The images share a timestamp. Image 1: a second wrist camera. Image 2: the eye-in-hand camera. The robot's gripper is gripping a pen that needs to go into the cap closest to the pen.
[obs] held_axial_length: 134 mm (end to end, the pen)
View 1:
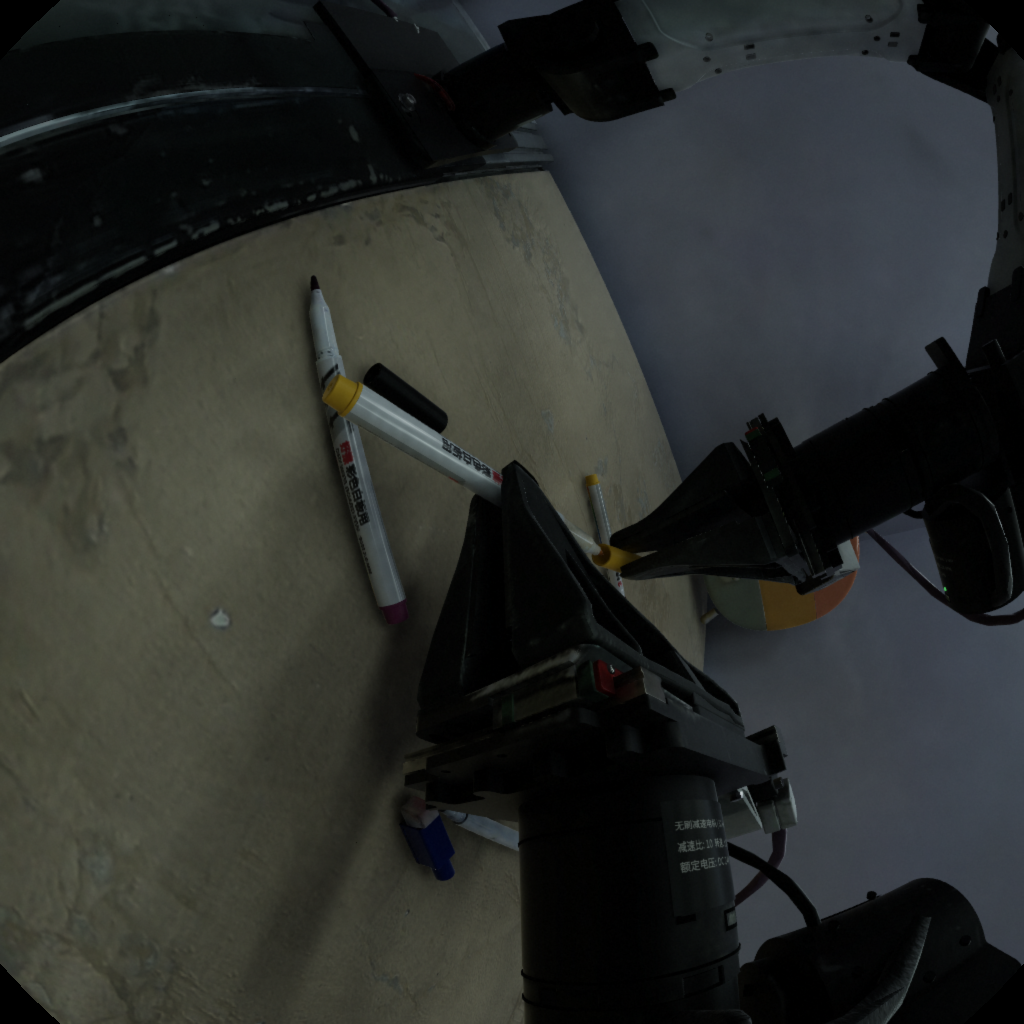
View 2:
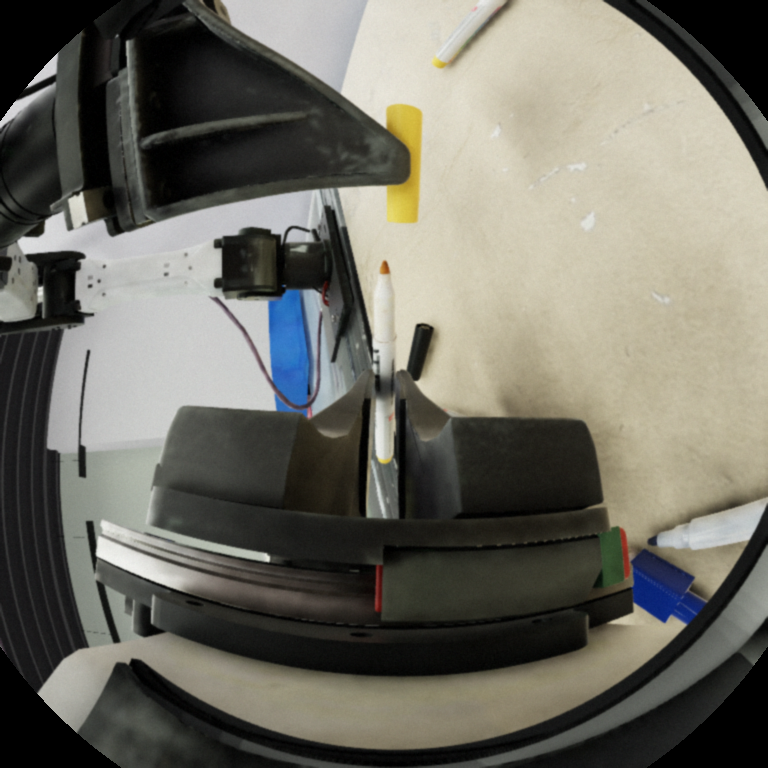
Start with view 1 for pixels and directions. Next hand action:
Swing the pen's rear end 8 deg toward the bottom of the picture and 8 deg to the near side, pivoting on its leading end. Shift the pen 8 mm to the far side. Then guide it straight in.
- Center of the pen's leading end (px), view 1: (602, 554)
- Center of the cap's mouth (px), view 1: (601, 554)
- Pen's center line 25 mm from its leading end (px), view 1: (568, 533)
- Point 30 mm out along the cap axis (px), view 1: (567, 543)
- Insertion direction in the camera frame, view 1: [0.63, 0.23, 0.74]
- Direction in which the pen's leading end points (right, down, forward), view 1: [0.67, 0.40, 0.62]
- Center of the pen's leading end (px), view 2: (384, 260)
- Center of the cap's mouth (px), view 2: (402, 221)
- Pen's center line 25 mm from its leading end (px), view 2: (384, 318)
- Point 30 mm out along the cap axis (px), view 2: (400, 299)
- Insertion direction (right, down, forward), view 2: [0.00, -0.81, -0.58]
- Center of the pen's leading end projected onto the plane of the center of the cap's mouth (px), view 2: (384, 222)
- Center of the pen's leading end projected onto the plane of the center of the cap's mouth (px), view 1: (615, 558)
